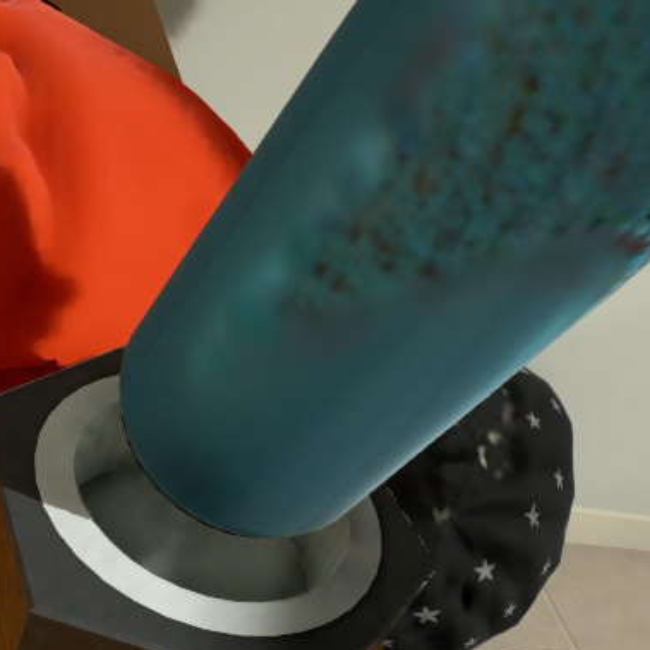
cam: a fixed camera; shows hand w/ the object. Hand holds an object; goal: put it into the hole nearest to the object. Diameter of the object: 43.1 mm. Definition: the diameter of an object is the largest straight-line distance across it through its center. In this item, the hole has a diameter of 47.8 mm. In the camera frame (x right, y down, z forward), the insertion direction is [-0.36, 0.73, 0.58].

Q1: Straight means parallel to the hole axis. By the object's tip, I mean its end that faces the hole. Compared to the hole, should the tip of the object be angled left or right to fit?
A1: Right.
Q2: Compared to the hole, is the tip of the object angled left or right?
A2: Left.
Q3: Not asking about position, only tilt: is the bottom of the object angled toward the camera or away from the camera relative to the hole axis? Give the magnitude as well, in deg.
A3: 12° away
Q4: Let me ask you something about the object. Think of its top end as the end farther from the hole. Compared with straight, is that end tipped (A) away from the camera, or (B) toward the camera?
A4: B
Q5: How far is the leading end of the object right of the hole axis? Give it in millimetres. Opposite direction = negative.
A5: -2
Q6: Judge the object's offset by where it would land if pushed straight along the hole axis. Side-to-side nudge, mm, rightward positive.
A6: 2 mm
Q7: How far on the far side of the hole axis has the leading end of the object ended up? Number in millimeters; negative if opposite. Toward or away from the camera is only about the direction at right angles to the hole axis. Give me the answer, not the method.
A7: 2
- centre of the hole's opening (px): (218, 485)
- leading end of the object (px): (231, 430)
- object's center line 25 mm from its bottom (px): (312, 341)
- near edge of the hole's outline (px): (173, 584)
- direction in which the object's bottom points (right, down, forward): [-0.50, 0.50, 0.71]
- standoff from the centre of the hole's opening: 10 mm
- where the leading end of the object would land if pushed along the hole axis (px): (212, 473)
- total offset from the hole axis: 3 mm
